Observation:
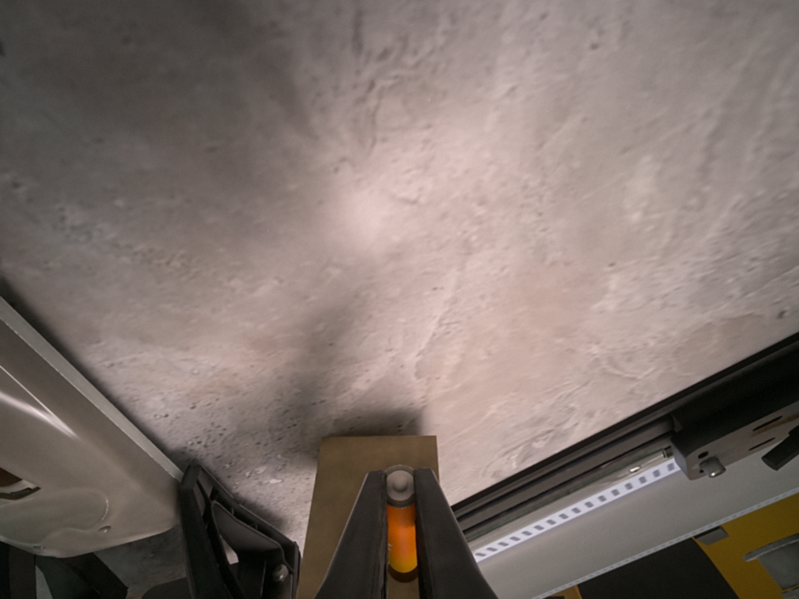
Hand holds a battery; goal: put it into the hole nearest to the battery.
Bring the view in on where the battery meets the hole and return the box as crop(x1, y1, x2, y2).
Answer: crop(380, 489, 490, 599)
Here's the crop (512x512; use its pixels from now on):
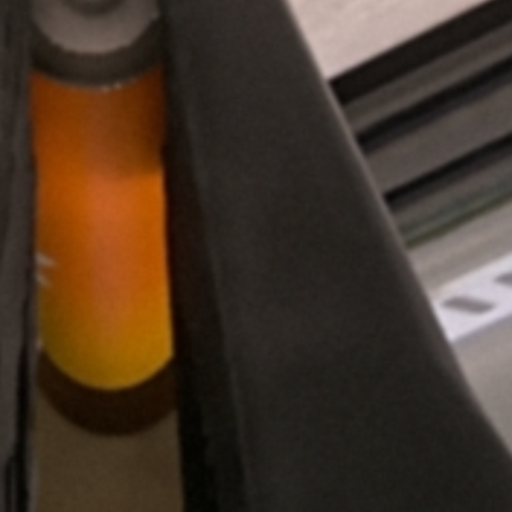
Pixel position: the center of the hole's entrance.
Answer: (114,328)
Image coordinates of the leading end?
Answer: (110,301)
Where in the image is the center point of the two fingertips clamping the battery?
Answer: (93,33)
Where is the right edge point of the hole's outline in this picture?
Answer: (203,327)
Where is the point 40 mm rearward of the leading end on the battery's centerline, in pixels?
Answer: (94,9)
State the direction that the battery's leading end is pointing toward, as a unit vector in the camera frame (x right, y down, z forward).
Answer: [0.03, 0.78, 0.62]
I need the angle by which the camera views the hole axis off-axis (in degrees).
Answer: 14°
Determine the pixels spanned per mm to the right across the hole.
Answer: 14.9
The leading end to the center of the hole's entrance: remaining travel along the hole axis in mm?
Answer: Can't tell exactly when looking along the axis: probably 0 to 15 mm. A side view would help.
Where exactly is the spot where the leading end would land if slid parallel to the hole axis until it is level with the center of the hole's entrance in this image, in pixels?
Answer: (112,320)
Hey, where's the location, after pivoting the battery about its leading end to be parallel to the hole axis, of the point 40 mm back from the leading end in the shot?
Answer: (86,71)
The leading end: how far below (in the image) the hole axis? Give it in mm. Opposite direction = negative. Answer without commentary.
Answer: 0
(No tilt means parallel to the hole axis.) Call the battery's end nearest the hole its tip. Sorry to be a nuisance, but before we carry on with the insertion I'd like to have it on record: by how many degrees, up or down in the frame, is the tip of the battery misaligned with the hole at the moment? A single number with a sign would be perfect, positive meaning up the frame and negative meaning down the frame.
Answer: -4°
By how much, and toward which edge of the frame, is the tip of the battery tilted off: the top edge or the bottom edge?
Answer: 4° toward the bottom edge
